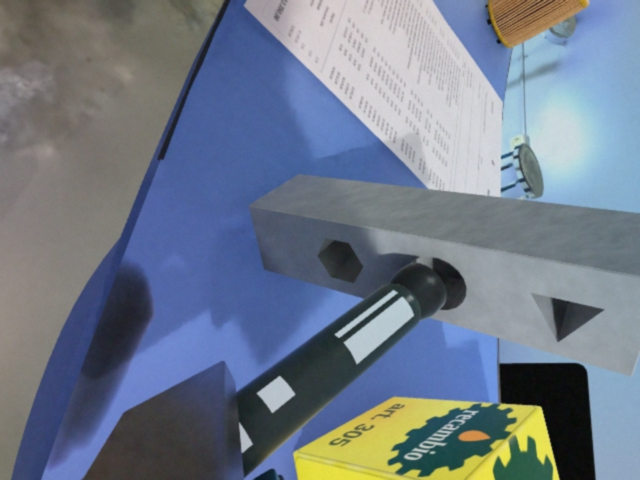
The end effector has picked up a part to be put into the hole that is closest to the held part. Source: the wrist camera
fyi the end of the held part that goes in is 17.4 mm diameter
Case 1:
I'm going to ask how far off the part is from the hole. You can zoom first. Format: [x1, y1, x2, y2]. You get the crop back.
[280, 160, 560, 440]
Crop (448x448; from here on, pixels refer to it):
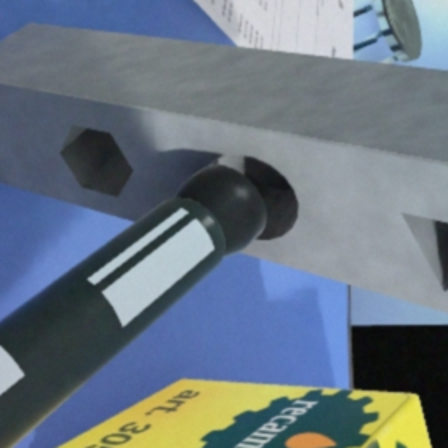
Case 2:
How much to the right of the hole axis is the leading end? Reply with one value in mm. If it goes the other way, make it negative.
-2
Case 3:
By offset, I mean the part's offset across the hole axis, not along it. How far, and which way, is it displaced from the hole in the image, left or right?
2 mm left
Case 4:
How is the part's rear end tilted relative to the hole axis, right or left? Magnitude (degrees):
Left, 11°
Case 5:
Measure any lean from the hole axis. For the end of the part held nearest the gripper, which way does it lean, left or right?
left
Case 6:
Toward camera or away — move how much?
1 mm away from the camera.
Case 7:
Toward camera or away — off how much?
1 mm toward the camera.
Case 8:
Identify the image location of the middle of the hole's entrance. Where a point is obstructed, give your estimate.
[247, 198]
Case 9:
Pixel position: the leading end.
[233, 198]
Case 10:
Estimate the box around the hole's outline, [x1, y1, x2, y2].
[200, 155, 298, 239]
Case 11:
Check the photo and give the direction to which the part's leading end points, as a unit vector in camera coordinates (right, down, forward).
[0.71, -0.39, 0.58]
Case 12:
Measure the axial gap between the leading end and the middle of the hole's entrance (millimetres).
4 mm
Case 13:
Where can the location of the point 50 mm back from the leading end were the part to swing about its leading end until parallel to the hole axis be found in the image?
[111, 373]
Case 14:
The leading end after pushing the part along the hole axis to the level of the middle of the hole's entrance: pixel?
[240, 189]
